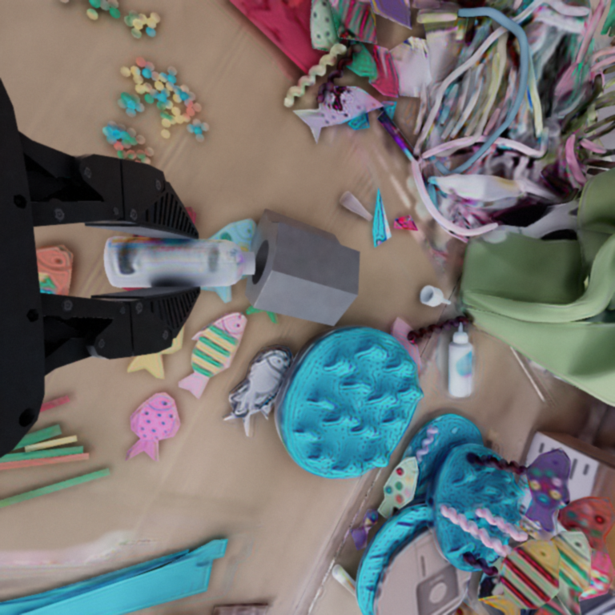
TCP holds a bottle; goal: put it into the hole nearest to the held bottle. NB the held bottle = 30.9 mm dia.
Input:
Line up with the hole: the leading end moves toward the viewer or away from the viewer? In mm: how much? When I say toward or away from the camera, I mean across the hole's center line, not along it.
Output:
Hard to tell from this view: somewhere between 7.0 mm toward and 5.0 mm away. I'd look again from closer, or from another side.
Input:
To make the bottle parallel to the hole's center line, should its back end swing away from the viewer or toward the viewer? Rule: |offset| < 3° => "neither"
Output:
Toward
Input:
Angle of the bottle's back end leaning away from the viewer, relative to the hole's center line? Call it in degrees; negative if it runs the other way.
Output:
+5
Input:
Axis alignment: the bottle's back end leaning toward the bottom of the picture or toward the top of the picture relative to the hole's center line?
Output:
Down
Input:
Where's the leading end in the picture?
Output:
(253, 263)
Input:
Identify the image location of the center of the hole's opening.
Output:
(260, 262)
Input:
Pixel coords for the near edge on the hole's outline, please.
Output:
(265, 263)
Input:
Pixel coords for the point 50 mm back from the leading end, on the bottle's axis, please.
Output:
(175, 262)
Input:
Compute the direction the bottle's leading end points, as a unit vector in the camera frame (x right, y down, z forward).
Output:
[0.95, -0.04, 0.30]
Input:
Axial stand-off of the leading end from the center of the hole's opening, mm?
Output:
3.4 mm
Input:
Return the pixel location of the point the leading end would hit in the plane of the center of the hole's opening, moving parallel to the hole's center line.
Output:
(258, 264)
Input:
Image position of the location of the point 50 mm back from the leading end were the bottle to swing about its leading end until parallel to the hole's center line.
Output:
(177, 241)
